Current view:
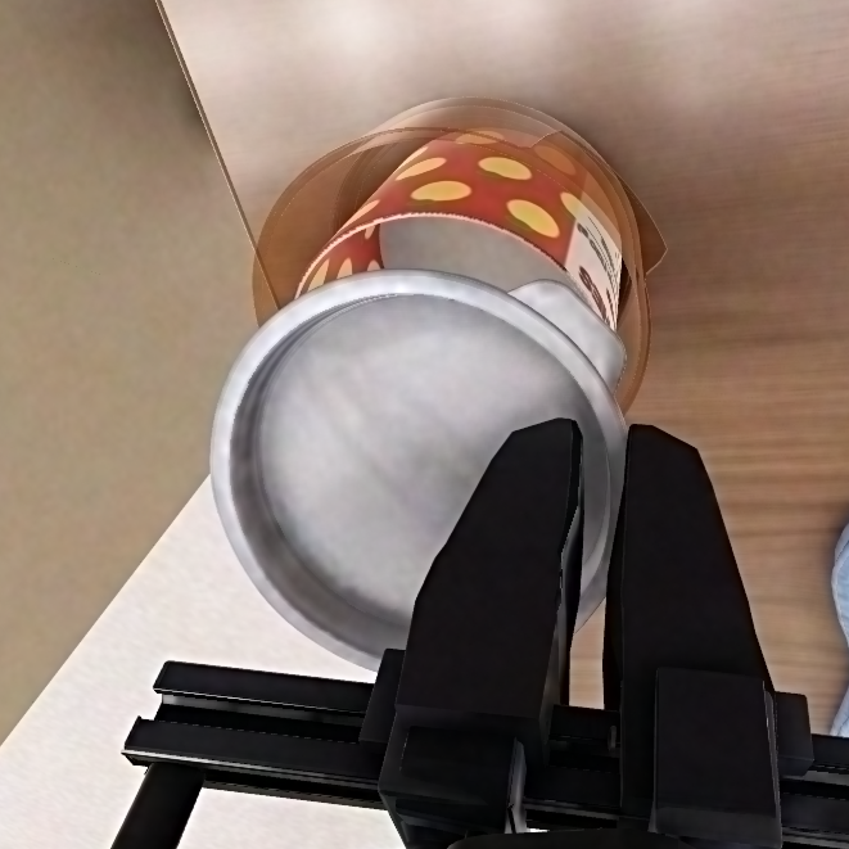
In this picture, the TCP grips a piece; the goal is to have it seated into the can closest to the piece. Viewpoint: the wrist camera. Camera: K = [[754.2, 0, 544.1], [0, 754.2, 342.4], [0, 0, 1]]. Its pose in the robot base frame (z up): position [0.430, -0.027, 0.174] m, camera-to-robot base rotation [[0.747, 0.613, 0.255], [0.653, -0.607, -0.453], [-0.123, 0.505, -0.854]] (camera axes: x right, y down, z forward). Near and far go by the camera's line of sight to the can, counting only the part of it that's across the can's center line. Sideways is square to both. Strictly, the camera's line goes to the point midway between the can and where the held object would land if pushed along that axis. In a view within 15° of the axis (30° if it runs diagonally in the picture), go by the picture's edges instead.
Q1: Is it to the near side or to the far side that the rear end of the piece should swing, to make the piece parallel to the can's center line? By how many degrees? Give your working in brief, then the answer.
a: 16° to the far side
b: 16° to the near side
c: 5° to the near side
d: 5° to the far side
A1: If it were straight, the piece would be seen about 43° from end-on
It's seen about 27° from end-on
Its rear end leans 43 - 27 = 16° to the near side, so its leading end points to the far side
Final answer: a
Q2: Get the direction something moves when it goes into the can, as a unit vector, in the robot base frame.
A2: [0.00, 0.00, -1.00]
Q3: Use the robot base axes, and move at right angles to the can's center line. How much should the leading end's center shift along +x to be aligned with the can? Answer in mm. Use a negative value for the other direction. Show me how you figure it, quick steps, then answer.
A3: Move right ≈ -4.3 mm, along [0.94, 0.33, 0.00]
Move to the far side ≈ -2.6 mm, along [0.33, -0.94, 0.00]
x: -4.3 × 0.94 + -2.6 × 0.33 = -4.9 mm
Final answer: -4.9
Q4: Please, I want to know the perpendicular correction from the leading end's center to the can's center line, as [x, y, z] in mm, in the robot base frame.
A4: [-4.9, 1.1, 0.0]
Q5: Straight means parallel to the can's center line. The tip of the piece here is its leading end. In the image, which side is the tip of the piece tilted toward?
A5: Right
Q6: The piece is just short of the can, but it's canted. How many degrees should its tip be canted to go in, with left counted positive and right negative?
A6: +7°
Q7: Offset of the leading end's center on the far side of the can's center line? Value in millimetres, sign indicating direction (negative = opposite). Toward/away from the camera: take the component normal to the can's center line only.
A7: 2.6
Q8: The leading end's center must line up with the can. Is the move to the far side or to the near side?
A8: near side
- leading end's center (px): (431, 468)
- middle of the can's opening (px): (446, 366)
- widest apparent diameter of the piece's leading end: 363 px
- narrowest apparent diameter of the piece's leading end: 329 px
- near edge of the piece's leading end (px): (506, 307)
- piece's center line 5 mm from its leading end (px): (423, 480)
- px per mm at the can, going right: 5.4
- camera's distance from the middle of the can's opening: 14.3 cm
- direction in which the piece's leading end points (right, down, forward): [0.12, -0.22, 0.97]
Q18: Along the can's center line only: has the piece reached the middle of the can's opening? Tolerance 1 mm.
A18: no
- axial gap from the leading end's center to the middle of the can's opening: 24.3 mm
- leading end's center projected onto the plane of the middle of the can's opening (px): (463, 385)
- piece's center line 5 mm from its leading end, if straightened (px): (423, 489)
